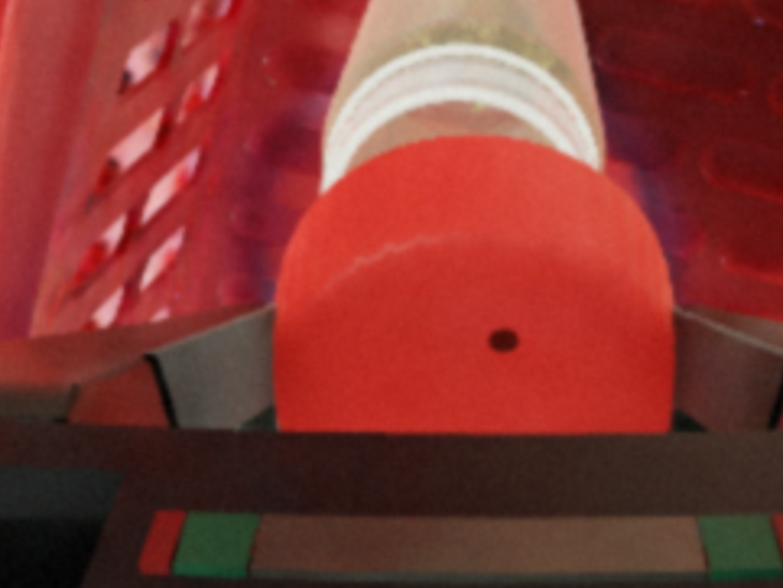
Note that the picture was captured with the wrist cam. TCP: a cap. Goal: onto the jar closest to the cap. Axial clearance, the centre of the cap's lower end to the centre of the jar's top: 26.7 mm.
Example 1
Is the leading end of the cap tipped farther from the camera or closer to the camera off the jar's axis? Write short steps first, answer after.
If it were straight, the cap would be seen about 24° from end-on
It's seen about 36° from end-on
Its rear end leans 36 - 24 = 12° farther from the camera, so its leading end points closer to the camera
So: closer
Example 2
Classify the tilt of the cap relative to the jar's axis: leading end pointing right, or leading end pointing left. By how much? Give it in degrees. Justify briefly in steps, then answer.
Leading end at (474, 304)
10 mm back along its center line: (473, 360)
If it were straight, that would be at (472, 343)
The difference has a component of 2.8 px right
At about 9.7 px/mm, that's 2.8 / 9.7 = 0.3 mm
Its rear end leans asin(0.3 / 10) = 2° that way, so its leading end points left
So: 2 degrees left
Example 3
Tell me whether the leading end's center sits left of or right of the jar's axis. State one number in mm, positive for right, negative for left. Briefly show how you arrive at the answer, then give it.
Leading end at (474, 304), jar at (458, 219)
Gap along the axis ≈ 26.7 mm
Pushed straight on, it lands at (478, 217)
Its miss has a component of 20.2 px right
Scale that way ≈ 8.0 px/mm
Offset = 20.2 / 8.0 = 2.5 mm
So: +2.5
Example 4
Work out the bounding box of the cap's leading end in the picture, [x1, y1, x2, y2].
[278, 133, 670, 451]
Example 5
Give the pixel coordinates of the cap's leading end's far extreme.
(462, 451)
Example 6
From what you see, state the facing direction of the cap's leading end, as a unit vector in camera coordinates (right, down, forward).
[0.04, -0.46, 0.89]
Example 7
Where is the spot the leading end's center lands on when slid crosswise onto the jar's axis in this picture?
(450, 306)
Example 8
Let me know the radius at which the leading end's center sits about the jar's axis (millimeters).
2.6
